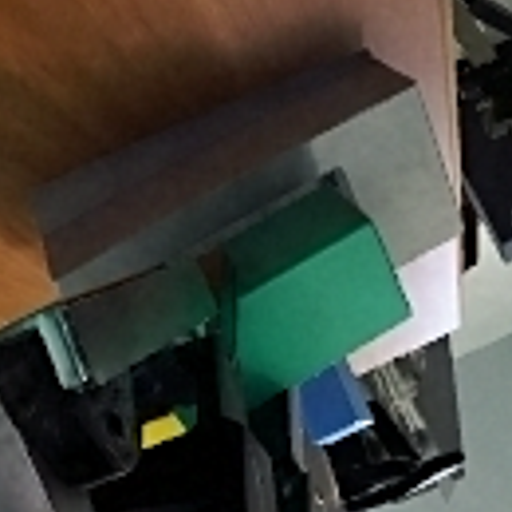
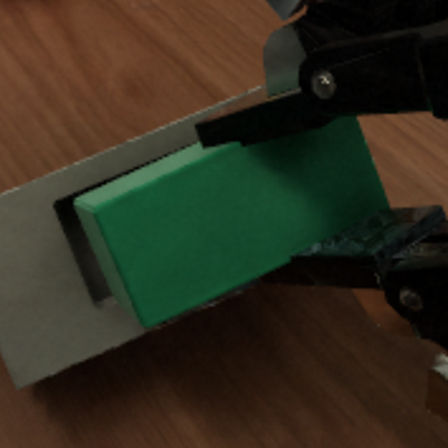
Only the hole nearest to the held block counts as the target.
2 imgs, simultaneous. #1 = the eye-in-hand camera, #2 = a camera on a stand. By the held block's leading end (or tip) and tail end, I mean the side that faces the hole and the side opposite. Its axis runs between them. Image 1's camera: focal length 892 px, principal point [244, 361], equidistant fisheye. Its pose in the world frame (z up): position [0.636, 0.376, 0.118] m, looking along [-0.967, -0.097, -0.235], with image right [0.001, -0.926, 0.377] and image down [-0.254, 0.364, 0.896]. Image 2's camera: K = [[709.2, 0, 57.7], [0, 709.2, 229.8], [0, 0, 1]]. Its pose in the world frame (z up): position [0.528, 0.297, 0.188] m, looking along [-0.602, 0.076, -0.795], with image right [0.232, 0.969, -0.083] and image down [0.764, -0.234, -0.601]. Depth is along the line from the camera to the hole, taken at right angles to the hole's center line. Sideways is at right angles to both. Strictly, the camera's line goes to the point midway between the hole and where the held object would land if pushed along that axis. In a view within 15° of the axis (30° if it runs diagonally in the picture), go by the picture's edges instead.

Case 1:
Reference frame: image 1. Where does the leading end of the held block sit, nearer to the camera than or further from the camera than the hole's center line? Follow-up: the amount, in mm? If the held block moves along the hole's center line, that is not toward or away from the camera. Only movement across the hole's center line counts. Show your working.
Image 1: leading end at [248, 285], hole at [257, 269]
Image 2: leading end at [201, 202], hole at [184, 210]
Let g be the gap along the axis, d the offset away from image 1's camera, and s the offset to the right in image 1
s ≈ -3.9 mm
In image 1 it looks 2.0 mm out along the axis: 0.53 g + 0.85 d + 0.01 s = 2.0
In image 2 it looks 4.1 mm out along the axis: 0.26 g - 0.5 d - 0.83 s = 4.1
Solving: g = 3.6 mm, d = 0.1 mm
Answer: Further, 0.1 mm

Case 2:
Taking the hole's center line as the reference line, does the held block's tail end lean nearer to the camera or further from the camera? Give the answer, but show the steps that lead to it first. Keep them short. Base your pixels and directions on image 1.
If it were straight, the held block would be seen about 32° from end-on
It's seen about 28° from end-on
Its tail end leans 32 - 28 = 4° nearer to the camera, so its leading end points further from the camera
Answer: Nearer

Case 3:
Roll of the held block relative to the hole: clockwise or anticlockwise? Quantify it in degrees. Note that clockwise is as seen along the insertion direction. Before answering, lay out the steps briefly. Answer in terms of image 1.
Across its leading end, its midline runs from [146, 345] to [350, 225]
Matched to the hole, that would run from [144, 342] to [351, 228]
So it's rolled about 2° anticlockwise
Answer: Anticlockwise, 2°

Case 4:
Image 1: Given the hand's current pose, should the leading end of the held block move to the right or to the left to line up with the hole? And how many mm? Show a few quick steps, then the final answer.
Leading end at [248, 285], hole at [257, 269]
Gap along the axis ≈ 3.5 mm
Pushed straight in, it lands at [244, 278]
Its miss has a component of 15.5 px to the left
Scale that way ≈ 3.96 px/mm
Offset = 15.5 / 3.96 = 3.9 mm
Answer: Right, 3.9 mm
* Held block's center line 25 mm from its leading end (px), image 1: [277, 329]
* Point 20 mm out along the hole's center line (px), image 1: [282, 306]
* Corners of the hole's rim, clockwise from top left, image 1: [125, 283], [341, 164], [378, 257], [177, 369]
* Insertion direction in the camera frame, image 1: [-0.29, -0.52, 0.81]
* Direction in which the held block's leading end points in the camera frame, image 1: [-0.26, -0.47, 0.85]
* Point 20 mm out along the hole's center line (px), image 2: [208, 211]
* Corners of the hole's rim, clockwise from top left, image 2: [51, 202], [271, 110], [313, 217], [96, 311]
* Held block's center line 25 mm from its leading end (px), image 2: [239, 209]
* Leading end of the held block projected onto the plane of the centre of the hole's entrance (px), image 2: [197, 202]

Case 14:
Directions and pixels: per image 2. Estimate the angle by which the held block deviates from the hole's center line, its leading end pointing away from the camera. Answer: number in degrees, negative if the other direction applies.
-2
